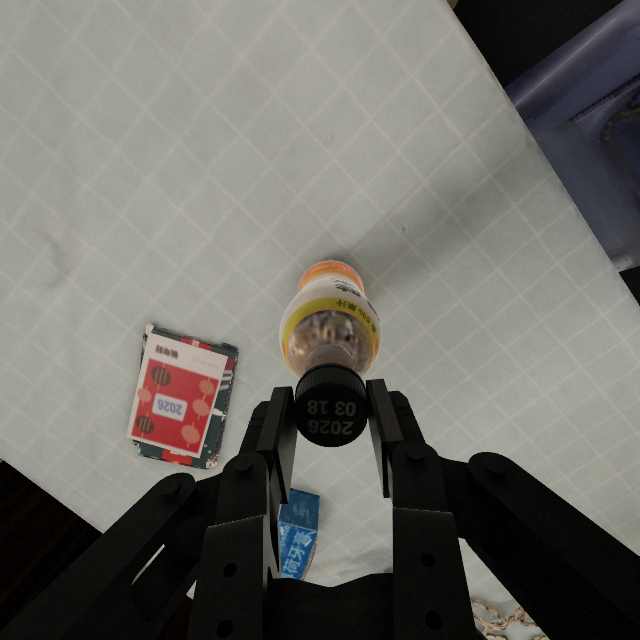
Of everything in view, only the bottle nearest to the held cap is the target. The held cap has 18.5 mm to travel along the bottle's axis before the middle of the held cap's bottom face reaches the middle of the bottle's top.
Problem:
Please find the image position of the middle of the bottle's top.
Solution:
(329, 381)
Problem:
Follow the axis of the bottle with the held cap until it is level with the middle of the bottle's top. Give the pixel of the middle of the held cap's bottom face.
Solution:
(330, 375)
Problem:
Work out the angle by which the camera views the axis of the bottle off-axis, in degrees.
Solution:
27.9°
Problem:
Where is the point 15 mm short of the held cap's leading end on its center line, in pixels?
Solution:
(331, 415)
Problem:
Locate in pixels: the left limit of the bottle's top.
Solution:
(303, 381)
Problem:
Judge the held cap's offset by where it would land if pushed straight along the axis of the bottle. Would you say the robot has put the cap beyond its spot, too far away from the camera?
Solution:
No
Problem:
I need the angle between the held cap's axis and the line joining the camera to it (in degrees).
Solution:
30.8°
